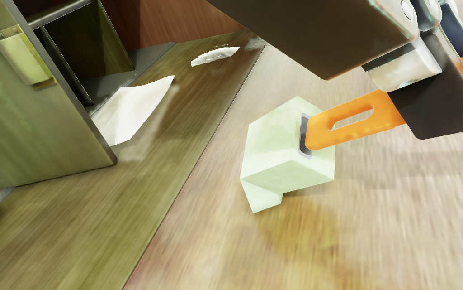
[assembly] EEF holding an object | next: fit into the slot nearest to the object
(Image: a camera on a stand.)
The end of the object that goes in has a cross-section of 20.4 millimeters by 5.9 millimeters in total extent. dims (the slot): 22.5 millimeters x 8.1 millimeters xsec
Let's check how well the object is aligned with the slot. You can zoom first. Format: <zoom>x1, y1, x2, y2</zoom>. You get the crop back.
<zoom>280, 40, 440, 200</zoom>
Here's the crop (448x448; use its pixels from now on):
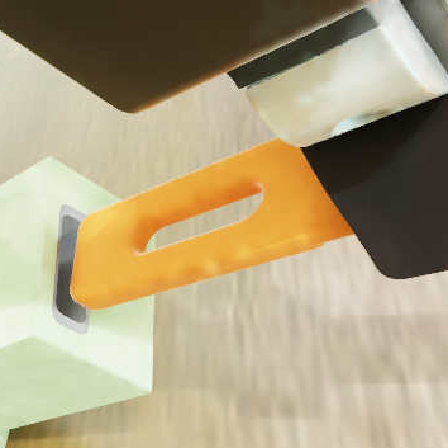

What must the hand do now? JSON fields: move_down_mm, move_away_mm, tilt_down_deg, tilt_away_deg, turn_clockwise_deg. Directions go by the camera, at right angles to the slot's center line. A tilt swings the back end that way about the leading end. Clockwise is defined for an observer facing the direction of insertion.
{"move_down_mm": -0.1, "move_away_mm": -0.2, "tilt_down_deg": -3, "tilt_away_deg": 1, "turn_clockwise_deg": -1}

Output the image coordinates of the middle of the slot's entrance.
(74, 267)

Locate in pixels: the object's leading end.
(80, 265)

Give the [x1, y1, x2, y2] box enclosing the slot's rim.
[55, 211, 91, 326]

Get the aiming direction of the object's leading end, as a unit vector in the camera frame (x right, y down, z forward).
[-0.55, 0.24, 0.80]

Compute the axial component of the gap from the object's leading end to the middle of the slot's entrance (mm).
1.6 mm

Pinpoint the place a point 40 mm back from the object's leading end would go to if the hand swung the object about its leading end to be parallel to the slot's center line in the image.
(265, 184)

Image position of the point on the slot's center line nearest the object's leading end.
(80, 265)

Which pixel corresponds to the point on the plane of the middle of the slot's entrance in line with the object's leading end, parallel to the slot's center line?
(74, 268)
